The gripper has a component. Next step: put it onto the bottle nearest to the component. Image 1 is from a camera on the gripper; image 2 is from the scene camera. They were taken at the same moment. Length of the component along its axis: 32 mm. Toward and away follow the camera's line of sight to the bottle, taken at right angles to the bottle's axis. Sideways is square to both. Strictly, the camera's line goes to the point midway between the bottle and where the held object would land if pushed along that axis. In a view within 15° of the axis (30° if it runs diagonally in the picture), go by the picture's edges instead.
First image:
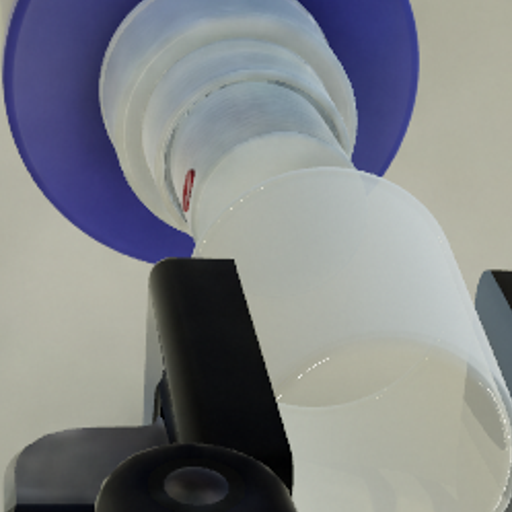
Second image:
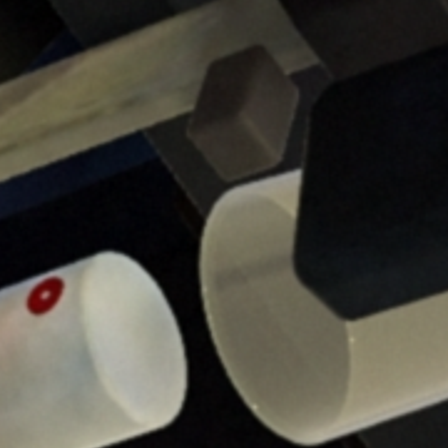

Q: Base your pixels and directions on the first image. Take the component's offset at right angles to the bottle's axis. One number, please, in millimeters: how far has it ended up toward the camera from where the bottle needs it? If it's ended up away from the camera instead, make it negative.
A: -2 mm

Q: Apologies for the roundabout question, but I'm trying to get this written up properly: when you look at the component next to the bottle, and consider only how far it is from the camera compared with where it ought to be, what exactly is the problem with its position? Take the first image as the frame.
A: It's too far from the camera

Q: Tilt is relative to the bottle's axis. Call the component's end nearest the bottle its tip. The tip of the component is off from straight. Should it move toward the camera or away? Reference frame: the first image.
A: away

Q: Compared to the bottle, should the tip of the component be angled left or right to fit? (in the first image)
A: Left.
